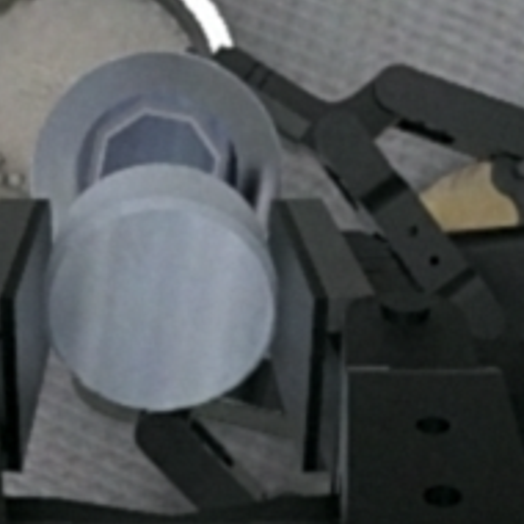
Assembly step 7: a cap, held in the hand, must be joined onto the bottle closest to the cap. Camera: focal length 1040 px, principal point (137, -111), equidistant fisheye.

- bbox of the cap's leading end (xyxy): [52, 163, 268, 361]
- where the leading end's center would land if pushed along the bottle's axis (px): (158, 253)
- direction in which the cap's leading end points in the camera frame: [0.02, -0.02, 1.00]
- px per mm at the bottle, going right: 5.5
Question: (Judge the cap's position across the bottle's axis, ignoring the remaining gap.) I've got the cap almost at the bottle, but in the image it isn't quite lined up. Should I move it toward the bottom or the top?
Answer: top
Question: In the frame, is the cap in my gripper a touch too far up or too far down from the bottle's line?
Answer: down
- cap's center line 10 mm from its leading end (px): (160, 293)
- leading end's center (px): (160, 266)
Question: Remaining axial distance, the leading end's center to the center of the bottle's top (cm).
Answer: Unclear when looking along the axis: roughly 2.1 to 4.1 cm. A look from the side would settle it.
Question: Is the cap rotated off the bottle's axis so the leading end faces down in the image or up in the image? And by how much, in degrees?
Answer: up, 18°
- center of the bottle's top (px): (157, 169)
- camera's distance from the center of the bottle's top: 19.1 cm
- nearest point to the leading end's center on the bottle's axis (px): (160, 161)
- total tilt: 18°
